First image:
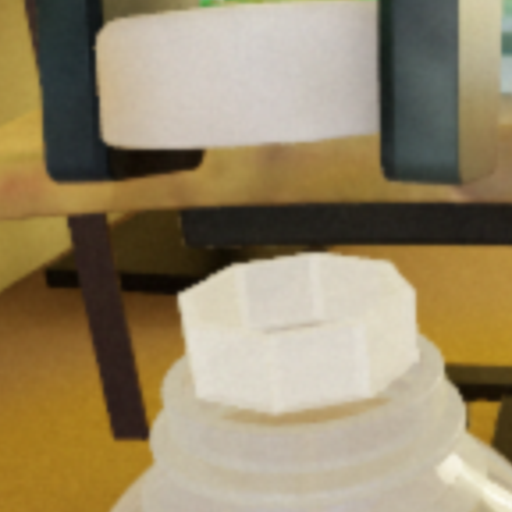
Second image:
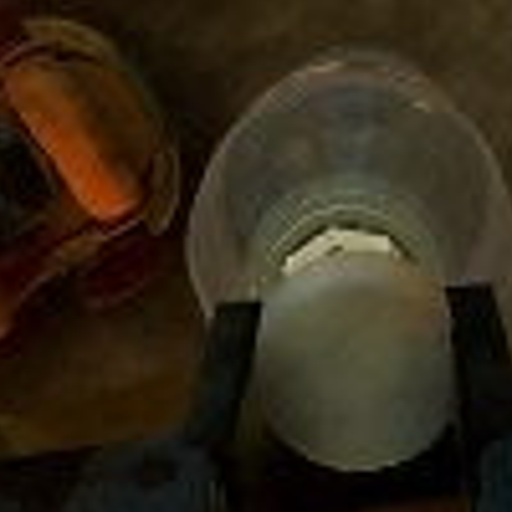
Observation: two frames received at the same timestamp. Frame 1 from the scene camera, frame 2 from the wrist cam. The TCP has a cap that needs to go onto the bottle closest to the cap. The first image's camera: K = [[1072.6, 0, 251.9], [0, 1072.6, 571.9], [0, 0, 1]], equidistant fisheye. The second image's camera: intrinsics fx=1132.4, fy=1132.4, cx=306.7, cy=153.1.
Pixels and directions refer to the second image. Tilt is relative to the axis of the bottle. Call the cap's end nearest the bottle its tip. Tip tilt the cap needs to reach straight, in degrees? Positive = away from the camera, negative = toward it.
+5°

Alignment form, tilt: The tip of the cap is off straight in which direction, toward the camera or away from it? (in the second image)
The tip is off straight by 5° toward the camera.

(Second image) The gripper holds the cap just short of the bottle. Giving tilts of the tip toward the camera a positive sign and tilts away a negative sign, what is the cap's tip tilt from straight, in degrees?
+5°

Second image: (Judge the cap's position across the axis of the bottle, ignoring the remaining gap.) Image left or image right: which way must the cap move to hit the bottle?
Image left

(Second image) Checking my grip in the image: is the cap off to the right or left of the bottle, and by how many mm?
Right, 1.7 mm
